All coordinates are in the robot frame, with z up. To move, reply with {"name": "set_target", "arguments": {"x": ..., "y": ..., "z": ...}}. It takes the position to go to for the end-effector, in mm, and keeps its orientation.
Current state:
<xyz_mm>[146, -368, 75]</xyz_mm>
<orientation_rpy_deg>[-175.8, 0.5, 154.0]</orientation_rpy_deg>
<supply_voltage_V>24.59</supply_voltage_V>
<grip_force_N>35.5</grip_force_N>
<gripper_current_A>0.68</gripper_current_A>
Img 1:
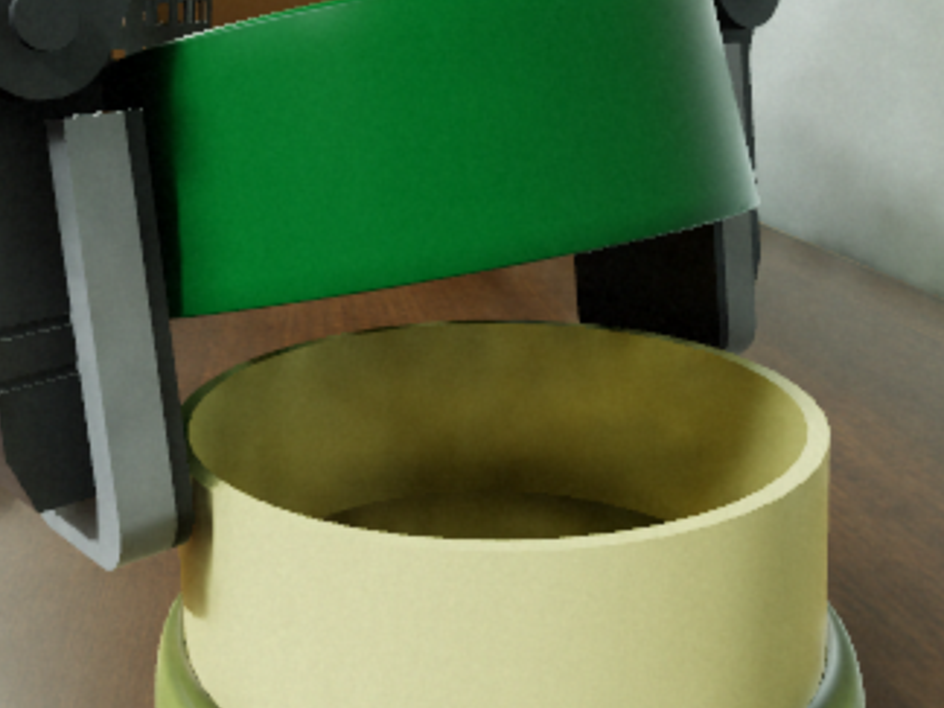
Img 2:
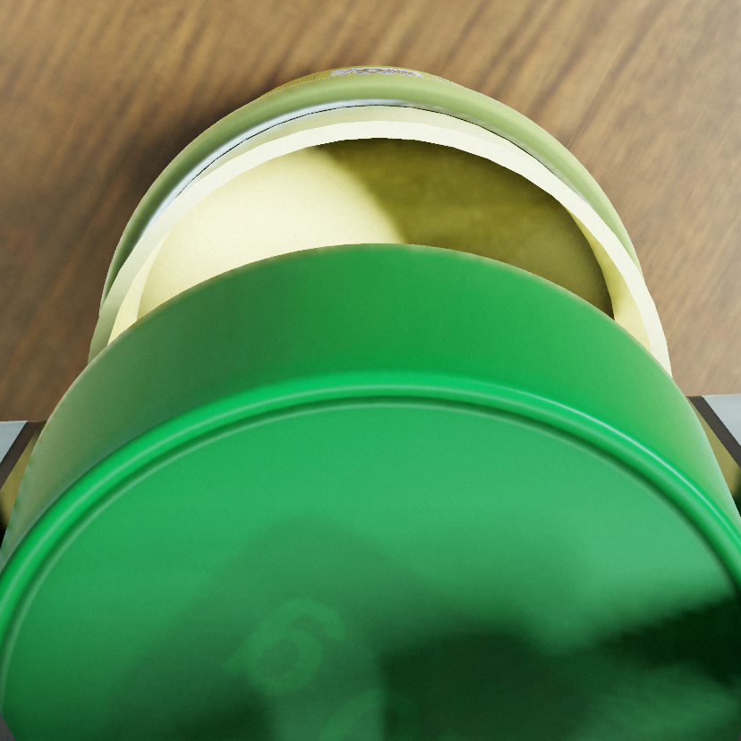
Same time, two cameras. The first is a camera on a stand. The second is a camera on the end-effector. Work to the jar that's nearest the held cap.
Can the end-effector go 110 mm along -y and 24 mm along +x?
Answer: {"name": "set_target", "arguments": {"x": 170, "y": -478, "z": 75}}
